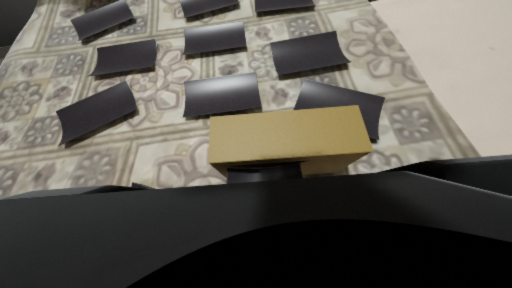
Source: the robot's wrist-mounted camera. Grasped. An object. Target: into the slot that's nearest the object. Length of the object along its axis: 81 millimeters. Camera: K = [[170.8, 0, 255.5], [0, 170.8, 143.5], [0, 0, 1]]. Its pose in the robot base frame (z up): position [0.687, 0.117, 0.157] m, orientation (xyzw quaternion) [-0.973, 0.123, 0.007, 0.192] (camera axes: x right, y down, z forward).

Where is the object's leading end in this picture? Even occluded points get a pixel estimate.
(263, 167)

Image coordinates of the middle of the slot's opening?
(268, 165)

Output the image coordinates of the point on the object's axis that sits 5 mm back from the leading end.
(263, 174)

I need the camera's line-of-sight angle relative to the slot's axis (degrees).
75°

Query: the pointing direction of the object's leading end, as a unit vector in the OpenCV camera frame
[-0.05, -0.86, 0.50]

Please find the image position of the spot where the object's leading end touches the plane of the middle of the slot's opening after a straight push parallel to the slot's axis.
(263, 165)

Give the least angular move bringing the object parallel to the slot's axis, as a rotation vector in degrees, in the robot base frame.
[8, -2, 0]

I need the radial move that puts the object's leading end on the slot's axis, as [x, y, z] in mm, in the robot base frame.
[3.6, -0.7, 0.0]

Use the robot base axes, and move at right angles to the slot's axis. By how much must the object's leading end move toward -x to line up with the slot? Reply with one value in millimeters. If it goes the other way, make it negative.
-3.6

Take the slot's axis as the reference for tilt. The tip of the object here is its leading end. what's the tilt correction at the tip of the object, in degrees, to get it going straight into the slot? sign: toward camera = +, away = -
+8°

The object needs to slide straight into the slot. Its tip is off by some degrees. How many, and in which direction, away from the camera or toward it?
8 degrees, away from the camera.
